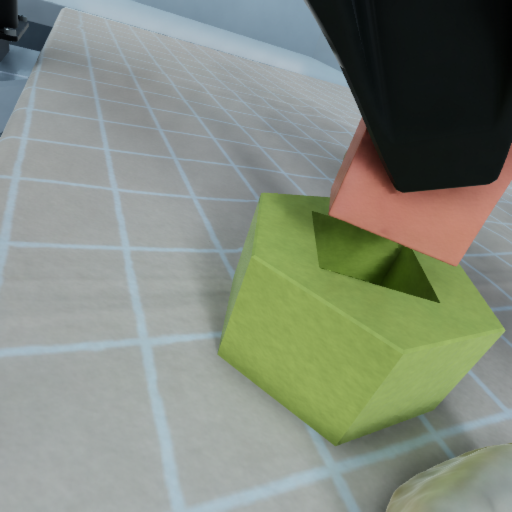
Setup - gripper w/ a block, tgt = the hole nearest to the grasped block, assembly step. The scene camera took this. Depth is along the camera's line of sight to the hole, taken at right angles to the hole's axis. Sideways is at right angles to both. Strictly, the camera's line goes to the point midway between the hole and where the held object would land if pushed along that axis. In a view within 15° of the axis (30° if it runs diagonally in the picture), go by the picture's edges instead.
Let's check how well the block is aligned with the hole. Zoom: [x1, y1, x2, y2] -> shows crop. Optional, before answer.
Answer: [250, 130, 460, 340]
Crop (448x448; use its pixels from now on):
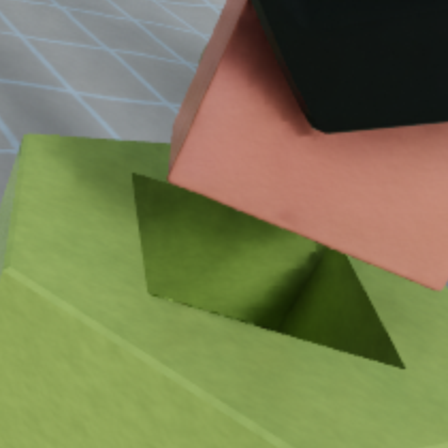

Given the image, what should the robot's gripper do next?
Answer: Swing the block's tail end 7.9 deg towards the camera, pivoting on its bottom. Roll it 10.8 deg counterclockwise, as seen from its tail end. Then guide it straight in.
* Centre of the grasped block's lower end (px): (286,199)
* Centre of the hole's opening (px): (254,260)
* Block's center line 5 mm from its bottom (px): (303,166)
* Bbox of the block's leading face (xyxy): [163, 128, 442, 295]
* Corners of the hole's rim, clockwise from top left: (131,171), (335,234), (408,371), (146,294)
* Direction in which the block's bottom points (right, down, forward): [-0.32, 0.86, 0.40]
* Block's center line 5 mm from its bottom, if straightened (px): (303,167)
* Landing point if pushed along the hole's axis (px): (252,260)
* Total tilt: 8.1 deg
